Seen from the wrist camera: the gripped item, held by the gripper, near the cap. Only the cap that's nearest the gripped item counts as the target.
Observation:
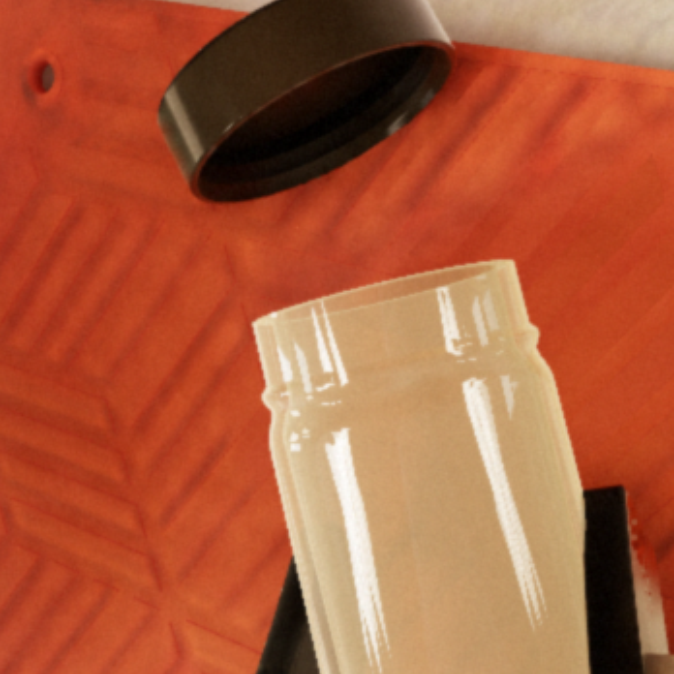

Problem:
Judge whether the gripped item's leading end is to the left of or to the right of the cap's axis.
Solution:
left
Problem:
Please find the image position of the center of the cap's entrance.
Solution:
x=327, y=131
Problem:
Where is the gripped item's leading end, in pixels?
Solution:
x=384, y=293
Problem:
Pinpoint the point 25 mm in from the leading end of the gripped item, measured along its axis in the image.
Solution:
x=418, y=439
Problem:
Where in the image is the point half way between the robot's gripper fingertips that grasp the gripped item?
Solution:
x=470, y=525
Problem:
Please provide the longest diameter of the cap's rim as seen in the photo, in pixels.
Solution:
284 px
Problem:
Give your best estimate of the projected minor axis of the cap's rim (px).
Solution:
90 px
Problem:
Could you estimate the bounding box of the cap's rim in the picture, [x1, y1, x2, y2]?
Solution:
[198, 44, 451, 201]
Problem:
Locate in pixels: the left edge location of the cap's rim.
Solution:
x=203, y=197
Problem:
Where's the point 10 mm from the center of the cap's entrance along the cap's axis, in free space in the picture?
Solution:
x=355, y=182
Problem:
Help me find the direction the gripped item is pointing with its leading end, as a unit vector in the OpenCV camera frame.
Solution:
[-0.23, -0.97, 0.07]
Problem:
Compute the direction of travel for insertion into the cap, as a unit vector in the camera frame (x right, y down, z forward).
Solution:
[-0.47, -0.88, 0.07]
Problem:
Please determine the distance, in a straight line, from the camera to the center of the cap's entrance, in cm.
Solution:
12.7 cm
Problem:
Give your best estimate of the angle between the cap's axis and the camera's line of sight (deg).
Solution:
72°
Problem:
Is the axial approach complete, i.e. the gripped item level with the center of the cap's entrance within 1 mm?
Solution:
no
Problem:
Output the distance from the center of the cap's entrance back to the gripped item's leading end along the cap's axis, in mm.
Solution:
28 mm
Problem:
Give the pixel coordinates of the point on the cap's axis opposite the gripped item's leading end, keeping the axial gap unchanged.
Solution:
x=407, y=279
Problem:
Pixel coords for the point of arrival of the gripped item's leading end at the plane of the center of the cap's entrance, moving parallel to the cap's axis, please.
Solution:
x=306, y=148
